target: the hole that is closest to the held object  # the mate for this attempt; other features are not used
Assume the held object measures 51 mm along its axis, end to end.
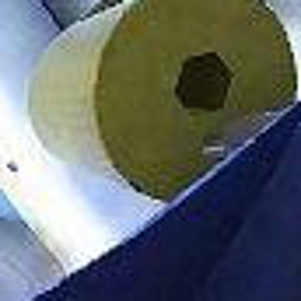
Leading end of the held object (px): [209, 146]
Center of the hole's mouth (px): [204, 83]
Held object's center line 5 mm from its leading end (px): [237, 141]
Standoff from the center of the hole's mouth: 3 mm
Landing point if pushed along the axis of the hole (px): [201, 145]
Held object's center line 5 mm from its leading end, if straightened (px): [223, 148]

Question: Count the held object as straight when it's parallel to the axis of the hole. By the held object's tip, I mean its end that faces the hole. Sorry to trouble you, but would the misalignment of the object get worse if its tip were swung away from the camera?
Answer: No

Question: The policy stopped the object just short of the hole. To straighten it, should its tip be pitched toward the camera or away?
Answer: Its tip should be pitched away from the camera.

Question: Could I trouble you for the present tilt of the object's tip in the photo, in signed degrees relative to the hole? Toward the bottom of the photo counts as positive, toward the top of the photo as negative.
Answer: +10°

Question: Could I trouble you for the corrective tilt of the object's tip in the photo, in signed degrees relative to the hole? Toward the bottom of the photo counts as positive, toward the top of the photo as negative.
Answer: -10°
